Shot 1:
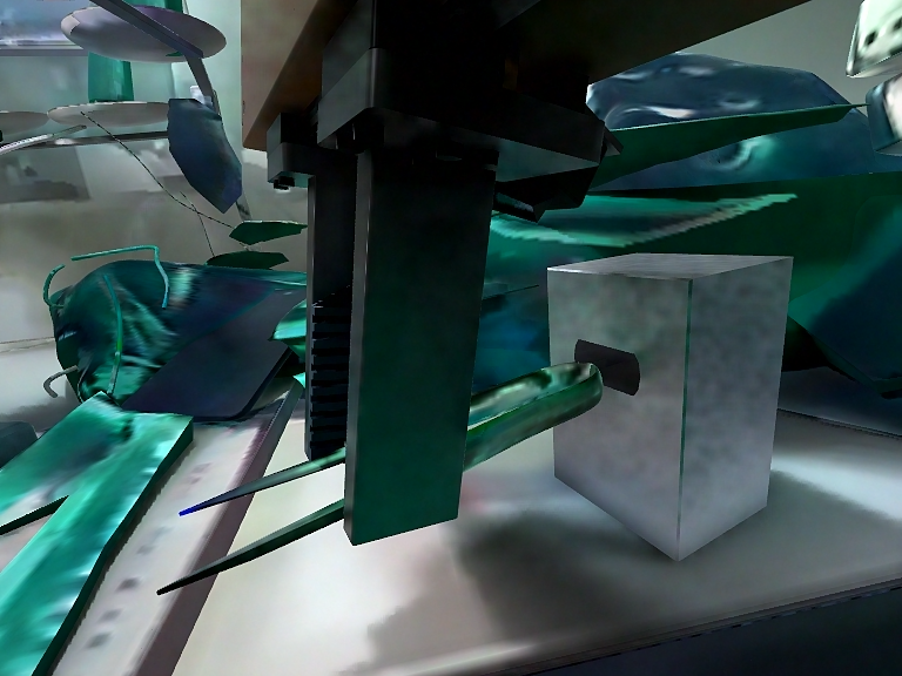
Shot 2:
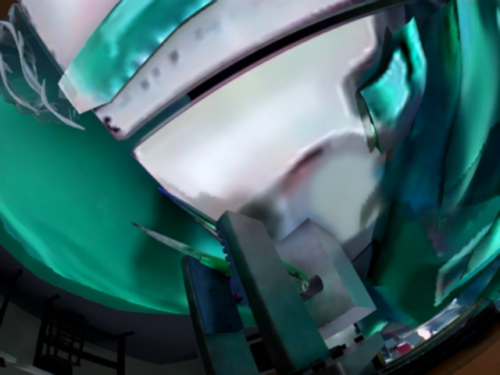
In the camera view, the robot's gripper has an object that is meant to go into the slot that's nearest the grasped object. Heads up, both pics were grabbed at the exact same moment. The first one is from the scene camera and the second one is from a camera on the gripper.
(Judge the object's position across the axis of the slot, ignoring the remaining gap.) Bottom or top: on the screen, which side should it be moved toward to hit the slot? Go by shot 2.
bottom
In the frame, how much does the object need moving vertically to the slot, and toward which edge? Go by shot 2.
2.4 mm, toward the bottom edge
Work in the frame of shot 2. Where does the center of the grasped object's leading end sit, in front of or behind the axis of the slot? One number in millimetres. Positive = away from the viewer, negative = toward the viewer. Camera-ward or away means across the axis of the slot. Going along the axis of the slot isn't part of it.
1.5
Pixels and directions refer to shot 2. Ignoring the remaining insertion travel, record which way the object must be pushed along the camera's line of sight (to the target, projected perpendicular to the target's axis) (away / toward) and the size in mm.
Toward, 1.5 mm
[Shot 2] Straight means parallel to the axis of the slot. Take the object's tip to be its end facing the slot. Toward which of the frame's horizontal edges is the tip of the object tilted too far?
Toward the bottom edge
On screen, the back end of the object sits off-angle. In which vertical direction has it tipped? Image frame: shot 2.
Up
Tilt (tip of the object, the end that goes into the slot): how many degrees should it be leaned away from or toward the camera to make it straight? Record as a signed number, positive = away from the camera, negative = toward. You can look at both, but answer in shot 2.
2.6°
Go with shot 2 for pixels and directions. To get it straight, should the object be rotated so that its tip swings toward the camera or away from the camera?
Away from the camera
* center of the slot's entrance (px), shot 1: (604, 366)
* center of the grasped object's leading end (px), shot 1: (595, 376)
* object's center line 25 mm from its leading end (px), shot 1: (528, 403)
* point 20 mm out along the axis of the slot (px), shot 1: (553, 382)
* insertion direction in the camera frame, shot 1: [0.88, -0.20, 0.43]
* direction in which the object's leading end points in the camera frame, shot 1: [0.88, -0.27, 0.39]
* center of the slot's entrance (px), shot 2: (307, 290)
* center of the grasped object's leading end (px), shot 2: (304, 286)
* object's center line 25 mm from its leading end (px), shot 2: (280, 276)
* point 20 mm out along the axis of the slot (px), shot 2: (289, 285)
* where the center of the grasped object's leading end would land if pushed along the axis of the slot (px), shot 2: (306, 286)
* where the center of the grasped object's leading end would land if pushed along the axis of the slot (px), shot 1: (602, 374)
